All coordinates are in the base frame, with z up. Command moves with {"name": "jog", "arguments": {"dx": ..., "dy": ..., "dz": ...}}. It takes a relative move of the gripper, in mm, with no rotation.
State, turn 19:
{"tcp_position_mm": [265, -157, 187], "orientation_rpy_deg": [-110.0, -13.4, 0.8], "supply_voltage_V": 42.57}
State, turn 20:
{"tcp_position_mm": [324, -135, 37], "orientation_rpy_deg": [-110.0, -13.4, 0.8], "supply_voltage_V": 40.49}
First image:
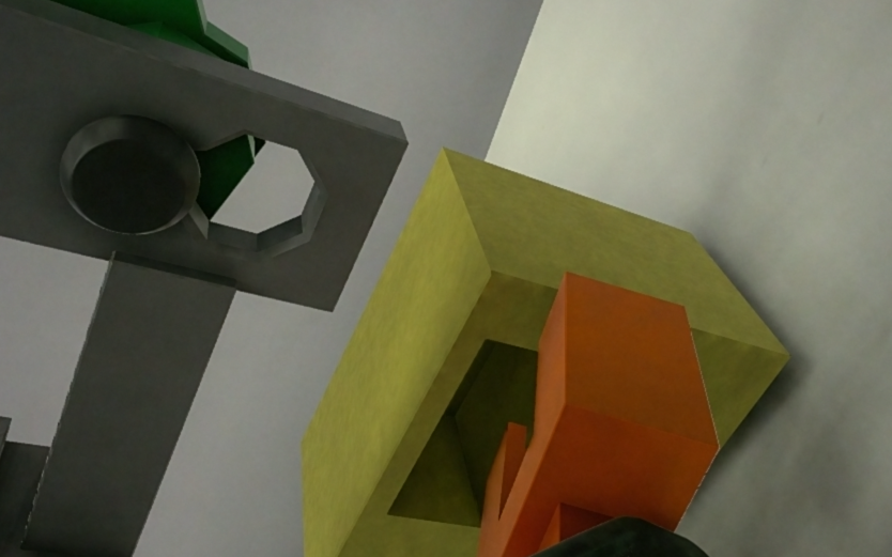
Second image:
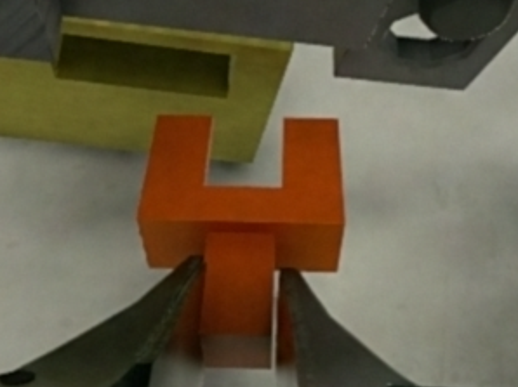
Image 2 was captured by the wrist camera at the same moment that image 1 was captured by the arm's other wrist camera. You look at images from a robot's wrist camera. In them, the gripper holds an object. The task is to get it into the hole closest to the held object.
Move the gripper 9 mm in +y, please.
{"name": "jog", "arguments": {"dx": 0, "dy": 9, "dz": 0}}
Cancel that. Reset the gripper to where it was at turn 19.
{"name": "jog", "arguments": {"dx": -59, "dy": -22, "dz": 150}}
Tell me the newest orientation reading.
[-110.0, -13.4, 0.8]
